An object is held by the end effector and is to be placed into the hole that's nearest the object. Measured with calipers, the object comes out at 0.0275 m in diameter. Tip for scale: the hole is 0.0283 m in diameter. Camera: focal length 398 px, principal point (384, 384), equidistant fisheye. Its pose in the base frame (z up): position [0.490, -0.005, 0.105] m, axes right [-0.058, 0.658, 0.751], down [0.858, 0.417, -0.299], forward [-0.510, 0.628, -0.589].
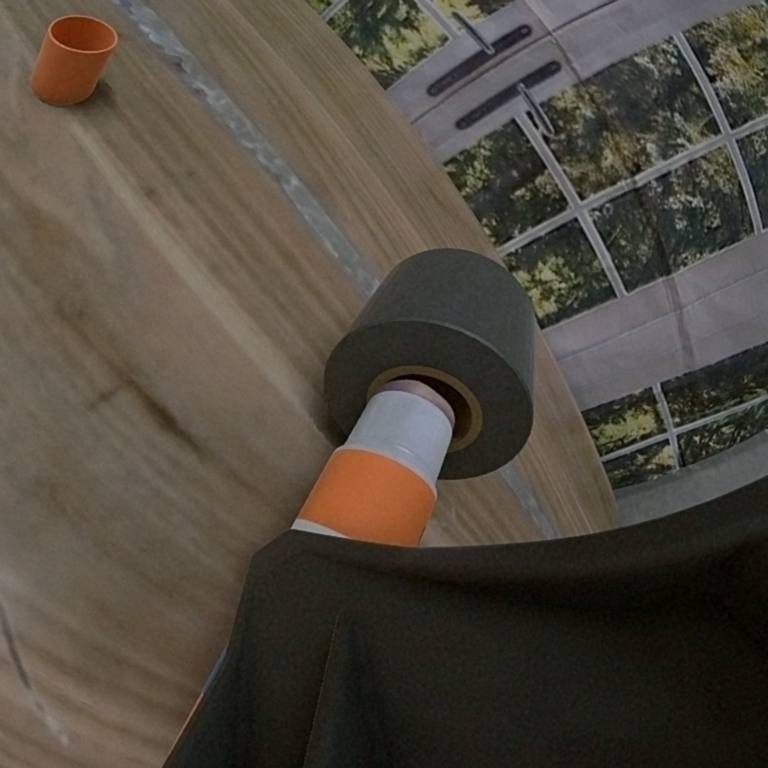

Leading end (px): (415, 406)
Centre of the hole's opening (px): (423, 413)
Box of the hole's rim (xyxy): [375, 374, 472, 447]
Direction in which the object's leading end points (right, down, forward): [0.37, -0.70, 0.61]
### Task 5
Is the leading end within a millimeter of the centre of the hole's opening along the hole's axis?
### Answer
Yes
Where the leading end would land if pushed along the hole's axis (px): (416, 404)
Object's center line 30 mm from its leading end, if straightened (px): (382, 494)
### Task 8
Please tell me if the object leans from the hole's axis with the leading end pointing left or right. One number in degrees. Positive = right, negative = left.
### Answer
+3
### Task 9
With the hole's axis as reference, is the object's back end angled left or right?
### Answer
Left
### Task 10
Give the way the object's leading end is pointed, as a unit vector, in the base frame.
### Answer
[-0.93, 0.34, 0.13]
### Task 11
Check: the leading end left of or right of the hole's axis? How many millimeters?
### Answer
Left, 2.6 mm
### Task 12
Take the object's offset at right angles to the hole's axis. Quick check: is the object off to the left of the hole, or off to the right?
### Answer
It's off to the left.
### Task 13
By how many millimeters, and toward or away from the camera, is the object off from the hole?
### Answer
2.8 mm toward the camera.
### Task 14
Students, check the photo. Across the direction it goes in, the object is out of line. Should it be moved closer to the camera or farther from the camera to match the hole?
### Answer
Farther
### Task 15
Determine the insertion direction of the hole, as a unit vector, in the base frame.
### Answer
[-0.92, 0.39, 0.00]
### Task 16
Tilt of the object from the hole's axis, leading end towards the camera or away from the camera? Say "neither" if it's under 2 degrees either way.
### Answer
Towards
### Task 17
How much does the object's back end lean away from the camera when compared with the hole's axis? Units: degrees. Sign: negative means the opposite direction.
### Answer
+7
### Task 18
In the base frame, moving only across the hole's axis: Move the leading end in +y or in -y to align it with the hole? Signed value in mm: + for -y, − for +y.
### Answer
-3.5
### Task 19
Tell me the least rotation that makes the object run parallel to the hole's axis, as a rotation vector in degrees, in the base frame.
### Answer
[-3, -7, -3]
